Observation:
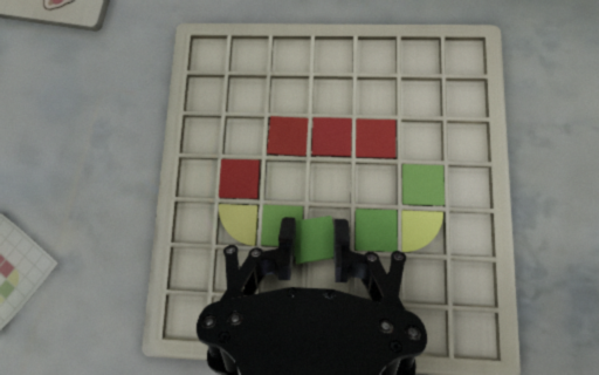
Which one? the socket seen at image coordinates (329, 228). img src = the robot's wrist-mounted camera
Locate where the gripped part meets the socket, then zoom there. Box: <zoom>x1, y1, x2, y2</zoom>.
<zoom>260, 190, 390, 320</zoom>
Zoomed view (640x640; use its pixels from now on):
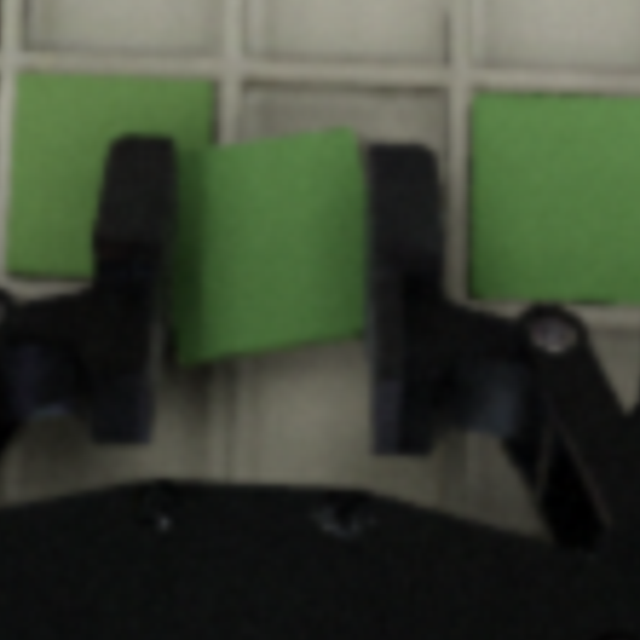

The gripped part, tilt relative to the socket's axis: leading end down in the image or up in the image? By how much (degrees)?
Unclear from this view: somewhere between 5 degrees down and 51 degrees down. A closer look or another angle would help.

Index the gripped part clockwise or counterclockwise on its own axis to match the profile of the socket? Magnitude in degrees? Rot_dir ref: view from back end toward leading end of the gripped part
11 degrees clockwise

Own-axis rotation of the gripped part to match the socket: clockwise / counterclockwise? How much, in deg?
11 degrees clockwise

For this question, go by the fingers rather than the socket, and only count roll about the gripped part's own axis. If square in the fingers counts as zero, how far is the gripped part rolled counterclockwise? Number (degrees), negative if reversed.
+11

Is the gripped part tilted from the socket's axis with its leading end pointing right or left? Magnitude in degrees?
Can't tell exactly from this view: somewhere between 20 degrees left and 26 degrees right. I'd look again from closer, or from another side.

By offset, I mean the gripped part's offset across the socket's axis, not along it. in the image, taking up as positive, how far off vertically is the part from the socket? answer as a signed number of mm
-7 mm

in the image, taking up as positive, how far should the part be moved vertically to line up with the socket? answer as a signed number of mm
+7 mm
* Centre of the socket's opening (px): [342, 189]
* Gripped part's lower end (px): [268, 248]
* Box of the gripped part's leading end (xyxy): [152, 135, 392, 367]
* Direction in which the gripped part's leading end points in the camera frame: [0.05, 0.44, 0.90]
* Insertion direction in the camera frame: [0.05, 0.14, 0.99]
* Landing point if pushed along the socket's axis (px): [269, 246]
